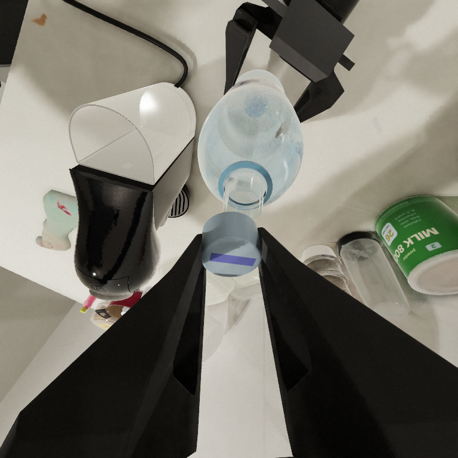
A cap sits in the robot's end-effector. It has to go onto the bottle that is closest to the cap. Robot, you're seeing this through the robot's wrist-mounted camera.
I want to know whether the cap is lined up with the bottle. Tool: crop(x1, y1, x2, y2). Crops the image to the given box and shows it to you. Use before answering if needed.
crop(160, 170, 280, 290)
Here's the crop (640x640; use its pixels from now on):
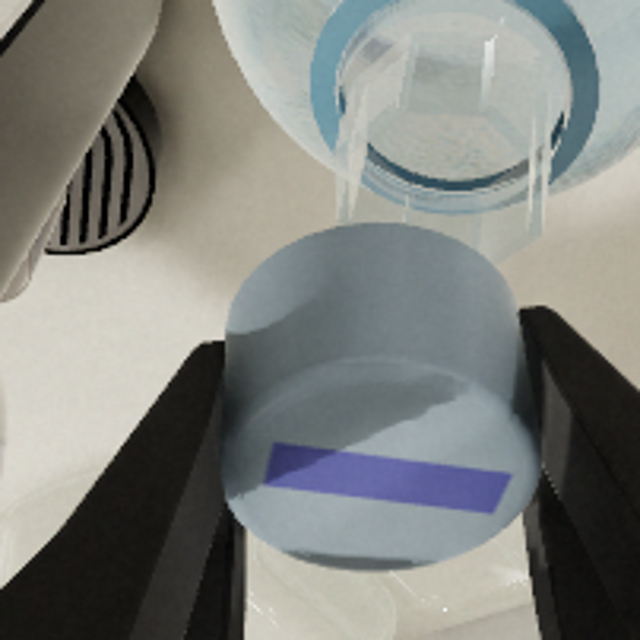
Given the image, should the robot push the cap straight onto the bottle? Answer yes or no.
No. Swing the cap's tail end 9° to the left, pivoting on its leading end. Move the cap 4.2 mm to the right and 8.8 mm toward the viewer. Then guide it straight on.
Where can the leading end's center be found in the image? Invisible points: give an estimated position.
[373, 342]
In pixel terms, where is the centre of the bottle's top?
[439, 194]
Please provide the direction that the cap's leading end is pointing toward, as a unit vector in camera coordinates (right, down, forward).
[-0.04, -0.66, 0.75]
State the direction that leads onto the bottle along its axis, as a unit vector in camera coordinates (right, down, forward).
[0.13, -0.67, 0.73]
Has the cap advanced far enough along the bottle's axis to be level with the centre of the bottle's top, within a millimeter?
no
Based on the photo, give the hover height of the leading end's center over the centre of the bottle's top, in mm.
13.3 mm
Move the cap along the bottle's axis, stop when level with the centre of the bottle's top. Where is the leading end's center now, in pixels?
[388, 255]
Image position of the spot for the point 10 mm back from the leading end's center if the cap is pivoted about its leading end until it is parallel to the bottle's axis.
[359, 419]
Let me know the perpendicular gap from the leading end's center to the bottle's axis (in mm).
9.8 mm
